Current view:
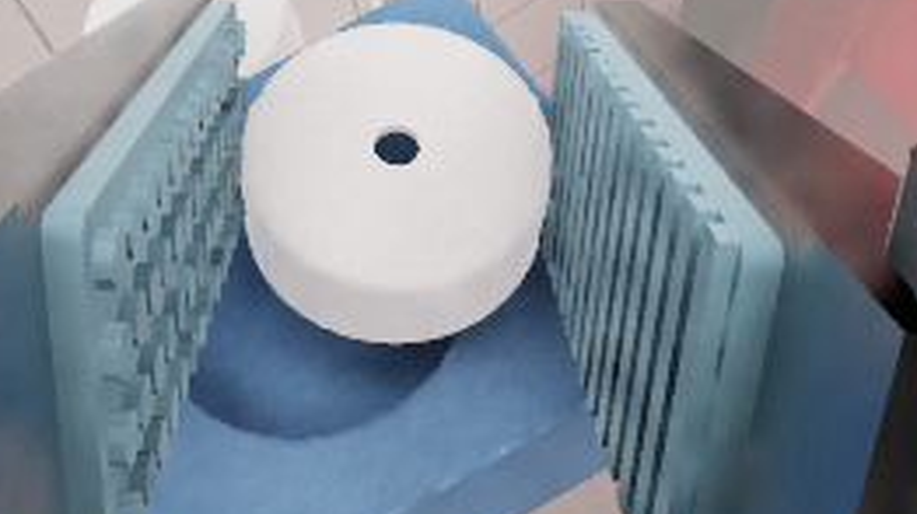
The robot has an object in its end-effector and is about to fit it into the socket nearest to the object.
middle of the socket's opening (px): (307, 287)
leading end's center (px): (393, 206)
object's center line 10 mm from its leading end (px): (396, 154)
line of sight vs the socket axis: 30 degrees
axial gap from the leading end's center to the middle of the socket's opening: 7.9 mm
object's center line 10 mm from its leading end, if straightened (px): (377, 151)
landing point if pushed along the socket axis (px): (404, 244)
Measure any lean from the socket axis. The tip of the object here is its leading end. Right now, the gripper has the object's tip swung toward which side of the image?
Left
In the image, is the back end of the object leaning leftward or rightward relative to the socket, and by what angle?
Rightward, 9°
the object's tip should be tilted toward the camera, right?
yes
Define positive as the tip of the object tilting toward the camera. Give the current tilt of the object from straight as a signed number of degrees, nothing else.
-5
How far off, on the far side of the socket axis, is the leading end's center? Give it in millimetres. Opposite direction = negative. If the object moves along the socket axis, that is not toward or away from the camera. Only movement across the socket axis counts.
0.9
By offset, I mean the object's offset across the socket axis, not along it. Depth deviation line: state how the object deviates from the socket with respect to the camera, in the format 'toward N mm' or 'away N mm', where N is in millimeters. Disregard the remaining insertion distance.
away 0.9 mm
